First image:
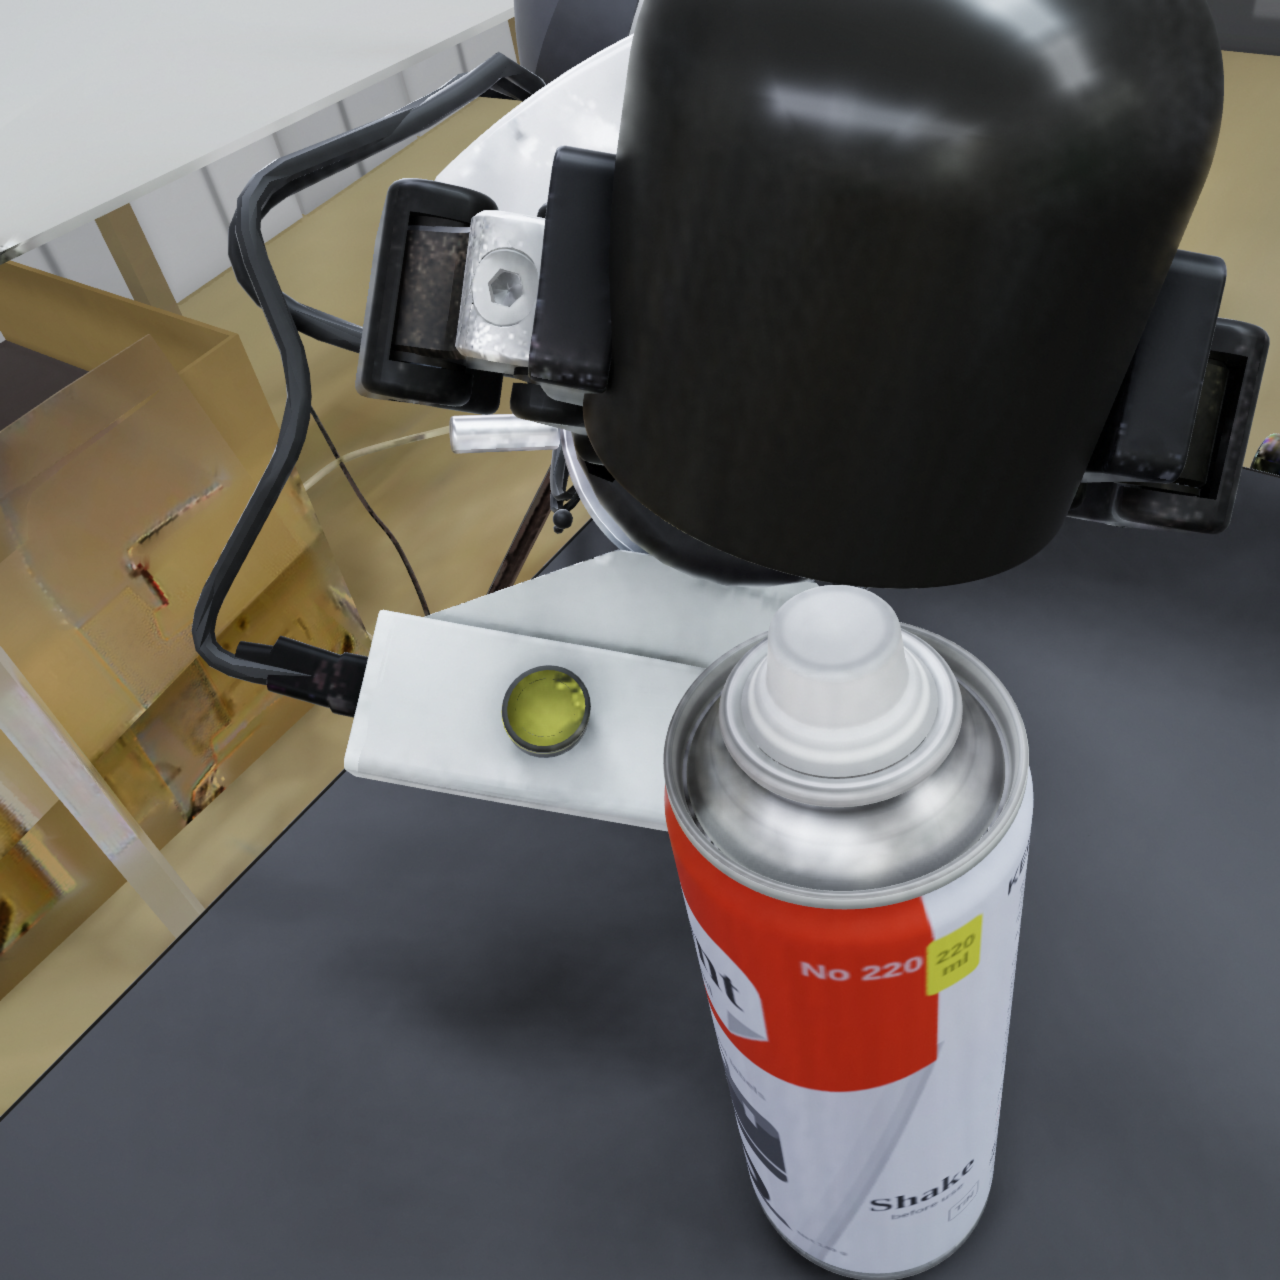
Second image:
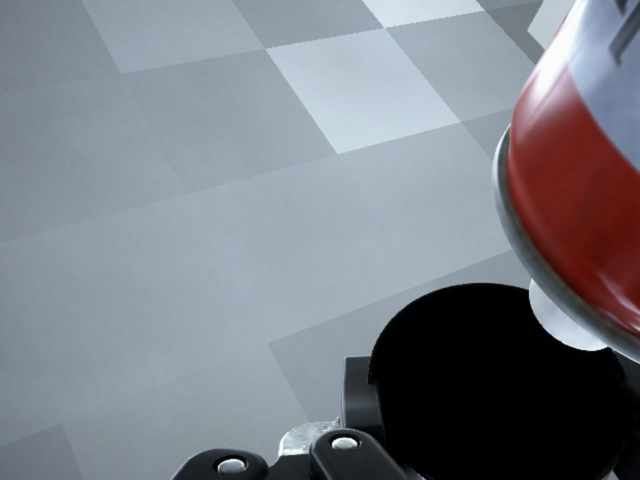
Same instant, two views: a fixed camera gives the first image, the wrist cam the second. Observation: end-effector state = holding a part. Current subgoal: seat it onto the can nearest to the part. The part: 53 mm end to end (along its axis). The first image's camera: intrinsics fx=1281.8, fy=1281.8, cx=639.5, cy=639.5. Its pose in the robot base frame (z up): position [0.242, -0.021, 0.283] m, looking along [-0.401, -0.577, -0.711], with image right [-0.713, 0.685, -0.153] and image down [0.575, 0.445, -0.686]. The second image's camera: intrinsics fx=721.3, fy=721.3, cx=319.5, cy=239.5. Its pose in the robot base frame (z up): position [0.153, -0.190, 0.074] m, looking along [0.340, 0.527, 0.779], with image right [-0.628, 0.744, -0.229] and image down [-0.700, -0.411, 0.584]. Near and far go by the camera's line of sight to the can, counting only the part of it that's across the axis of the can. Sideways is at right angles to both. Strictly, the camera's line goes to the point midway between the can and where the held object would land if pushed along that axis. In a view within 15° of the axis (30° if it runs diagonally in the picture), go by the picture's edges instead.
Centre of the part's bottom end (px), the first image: (826, 434)
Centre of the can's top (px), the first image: (834, 627)
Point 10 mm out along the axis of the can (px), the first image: (830, 569)
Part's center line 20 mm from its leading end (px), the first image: (872, 260)
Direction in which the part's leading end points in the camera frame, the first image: [-0.13, 0.75, 0.65]
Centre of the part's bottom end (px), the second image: (496, 381)
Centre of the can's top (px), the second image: (573, 308)
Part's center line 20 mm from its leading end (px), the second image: (484, 429)
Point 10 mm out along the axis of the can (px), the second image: (545, 336)
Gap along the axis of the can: 31 mm
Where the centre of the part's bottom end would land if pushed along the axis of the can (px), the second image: (574, 301)
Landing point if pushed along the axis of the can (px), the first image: (838, 635)
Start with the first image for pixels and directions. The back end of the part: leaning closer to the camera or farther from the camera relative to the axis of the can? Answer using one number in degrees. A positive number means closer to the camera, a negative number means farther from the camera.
-6
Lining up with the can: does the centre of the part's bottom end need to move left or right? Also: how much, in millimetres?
0 mm
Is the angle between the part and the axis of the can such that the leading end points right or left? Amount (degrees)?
16 degrees left
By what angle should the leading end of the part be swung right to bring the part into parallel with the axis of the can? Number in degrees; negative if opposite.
16
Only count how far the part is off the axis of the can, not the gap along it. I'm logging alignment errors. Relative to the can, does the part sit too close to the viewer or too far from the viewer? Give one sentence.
It sits too close to the viewer.
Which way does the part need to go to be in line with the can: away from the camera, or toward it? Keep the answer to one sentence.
It needs to go away from the camera.
